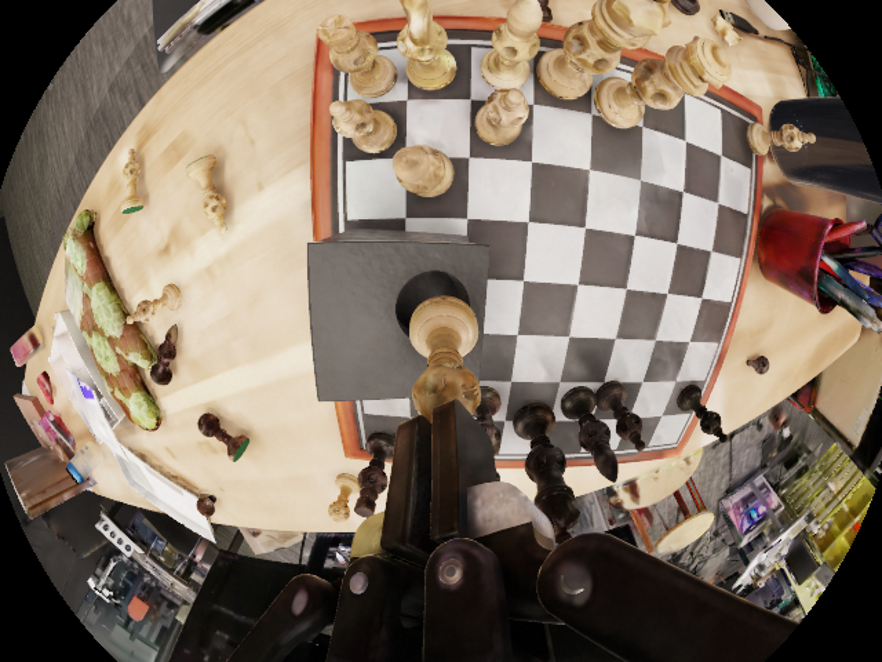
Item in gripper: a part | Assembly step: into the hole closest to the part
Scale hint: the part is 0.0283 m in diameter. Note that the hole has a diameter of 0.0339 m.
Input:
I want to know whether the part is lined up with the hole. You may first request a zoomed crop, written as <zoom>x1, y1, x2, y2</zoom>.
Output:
<zoom>340, 220, 570, 450</zoom>
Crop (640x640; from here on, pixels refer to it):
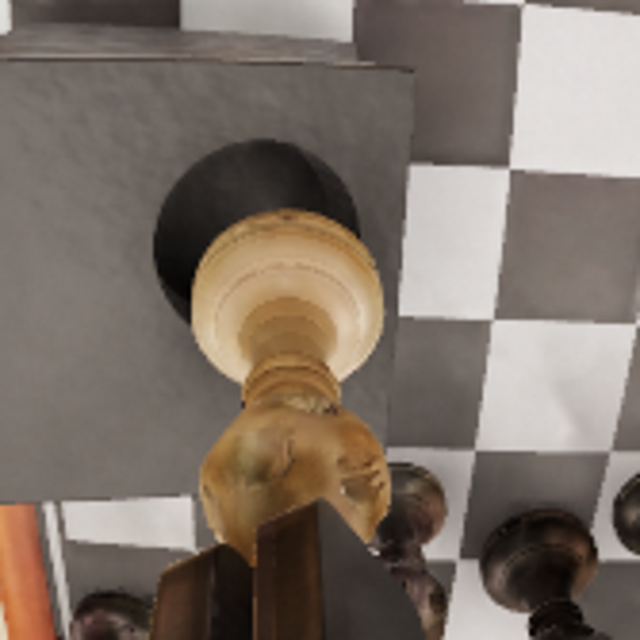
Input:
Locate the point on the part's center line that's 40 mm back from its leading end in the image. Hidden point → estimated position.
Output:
(288, 468)
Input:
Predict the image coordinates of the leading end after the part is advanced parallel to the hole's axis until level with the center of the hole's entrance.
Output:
(273, 276)
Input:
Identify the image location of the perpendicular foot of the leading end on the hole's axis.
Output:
(271, 259)
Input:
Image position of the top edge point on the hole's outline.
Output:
(258, 139)
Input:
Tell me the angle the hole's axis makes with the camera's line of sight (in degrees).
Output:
17.9°
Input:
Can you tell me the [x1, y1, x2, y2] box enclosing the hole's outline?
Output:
[153, 139, 360, 346]
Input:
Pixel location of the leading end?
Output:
(287, 292)
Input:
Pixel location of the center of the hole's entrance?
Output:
(259, 246)
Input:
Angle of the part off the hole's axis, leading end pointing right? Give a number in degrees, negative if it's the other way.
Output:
+13.1
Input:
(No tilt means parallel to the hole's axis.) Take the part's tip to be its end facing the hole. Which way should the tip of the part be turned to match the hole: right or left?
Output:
Left
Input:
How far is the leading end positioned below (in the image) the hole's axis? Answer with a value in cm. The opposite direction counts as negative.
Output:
+0.5
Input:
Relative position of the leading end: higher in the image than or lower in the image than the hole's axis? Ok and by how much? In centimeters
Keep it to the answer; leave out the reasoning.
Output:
Lower, 0.5 cm
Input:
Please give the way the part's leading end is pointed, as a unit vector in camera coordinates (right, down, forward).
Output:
[0.00, -0.52, 0.86]
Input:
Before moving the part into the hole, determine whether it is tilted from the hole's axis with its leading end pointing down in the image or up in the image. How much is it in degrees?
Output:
Up, 13.8°
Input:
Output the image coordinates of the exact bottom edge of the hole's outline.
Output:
(259, 346)
